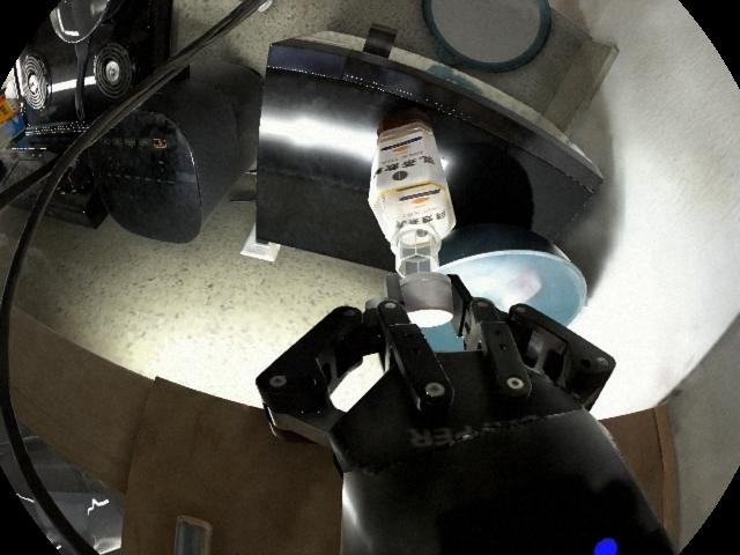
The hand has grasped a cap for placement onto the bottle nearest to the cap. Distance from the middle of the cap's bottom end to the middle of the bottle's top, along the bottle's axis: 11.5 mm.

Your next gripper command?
Tilt the cap's tail end 14° to the near side, pivoting on its leading end. Shift the cap 3.3 mm left. Then slide it straight on.
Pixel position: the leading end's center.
[423, 283]
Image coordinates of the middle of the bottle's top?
[417, 268]
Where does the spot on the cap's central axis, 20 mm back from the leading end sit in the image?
[426, 316]
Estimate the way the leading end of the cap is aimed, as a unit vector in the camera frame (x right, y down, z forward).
[0.01, -0.90, 0.43]
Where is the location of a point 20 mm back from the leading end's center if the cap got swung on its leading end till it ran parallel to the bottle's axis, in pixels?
[425, 312]
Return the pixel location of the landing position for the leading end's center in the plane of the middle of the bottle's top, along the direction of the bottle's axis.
[422, 268]
